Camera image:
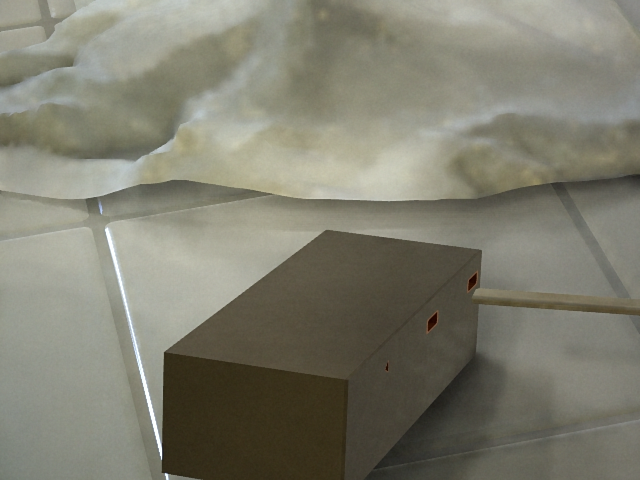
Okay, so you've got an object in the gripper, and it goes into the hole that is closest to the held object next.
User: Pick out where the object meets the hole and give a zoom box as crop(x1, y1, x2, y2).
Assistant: crop(400, 140, 640, 380)
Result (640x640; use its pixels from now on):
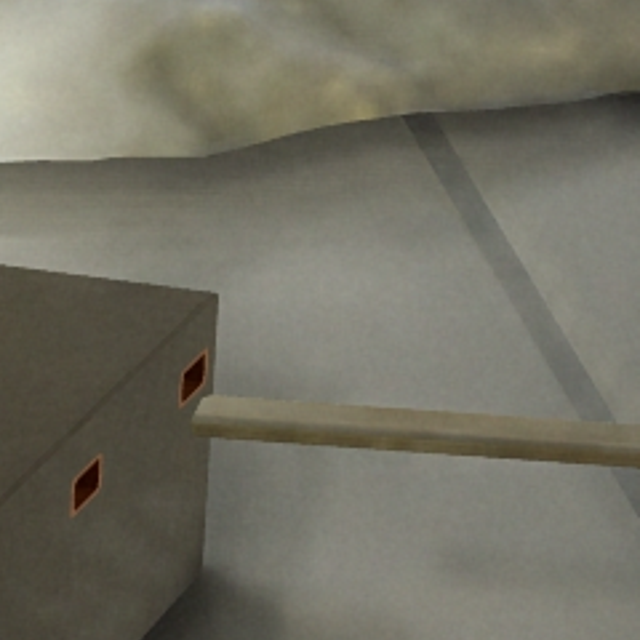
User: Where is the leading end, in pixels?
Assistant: (197, 415)
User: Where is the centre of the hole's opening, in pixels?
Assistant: (86, 485)
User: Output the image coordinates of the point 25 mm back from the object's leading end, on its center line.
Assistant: (533, 437)
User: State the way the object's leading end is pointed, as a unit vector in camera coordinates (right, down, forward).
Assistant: [-0.96, -0.06, 0.28]
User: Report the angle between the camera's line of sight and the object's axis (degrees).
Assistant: 77.9°
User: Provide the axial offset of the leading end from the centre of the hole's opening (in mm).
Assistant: 9.6 mm
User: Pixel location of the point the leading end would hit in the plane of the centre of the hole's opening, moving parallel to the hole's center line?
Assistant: (73, 398)
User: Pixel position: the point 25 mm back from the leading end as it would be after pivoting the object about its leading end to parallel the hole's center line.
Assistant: (529, 460)
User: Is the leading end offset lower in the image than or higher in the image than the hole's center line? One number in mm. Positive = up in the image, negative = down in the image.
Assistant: +6.3
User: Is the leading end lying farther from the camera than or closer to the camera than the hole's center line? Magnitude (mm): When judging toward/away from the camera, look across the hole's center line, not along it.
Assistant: Closer, 7.3 mm
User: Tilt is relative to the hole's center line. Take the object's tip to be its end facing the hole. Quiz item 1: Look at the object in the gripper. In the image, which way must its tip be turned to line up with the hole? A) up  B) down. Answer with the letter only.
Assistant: A
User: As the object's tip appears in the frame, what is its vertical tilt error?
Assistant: Tip tilted down
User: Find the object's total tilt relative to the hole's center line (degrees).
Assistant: 4.3°
